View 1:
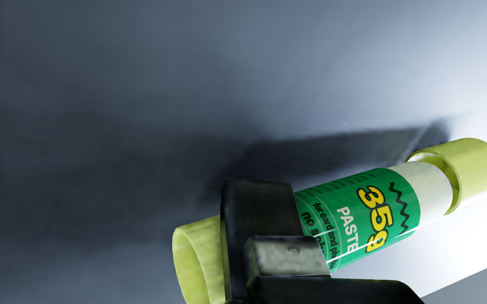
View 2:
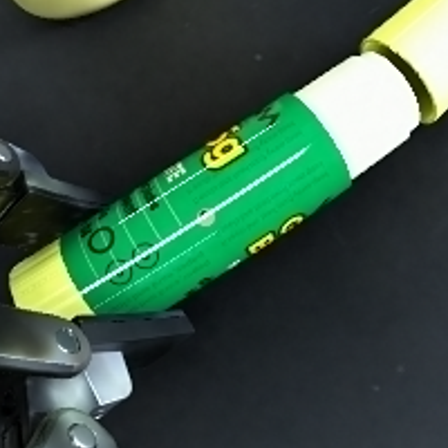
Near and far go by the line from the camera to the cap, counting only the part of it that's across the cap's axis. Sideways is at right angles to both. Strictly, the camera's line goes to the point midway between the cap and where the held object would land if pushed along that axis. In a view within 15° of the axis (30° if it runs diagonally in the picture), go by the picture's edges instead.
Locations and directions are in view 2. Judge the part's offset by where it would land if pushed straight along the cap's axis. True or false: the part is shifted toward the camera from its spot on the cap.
True
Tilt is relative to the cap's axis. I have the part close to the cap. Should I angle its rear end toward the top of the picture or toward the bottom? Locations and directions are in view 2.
Bottom
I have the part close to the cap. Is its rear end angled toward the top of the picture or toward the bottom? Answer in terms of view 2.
Top
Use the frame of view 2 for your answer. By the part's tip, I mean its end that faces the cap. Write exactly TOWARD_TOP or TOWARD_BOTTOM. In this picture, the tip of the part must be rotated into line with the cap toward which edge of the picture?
TOWARD_TOP
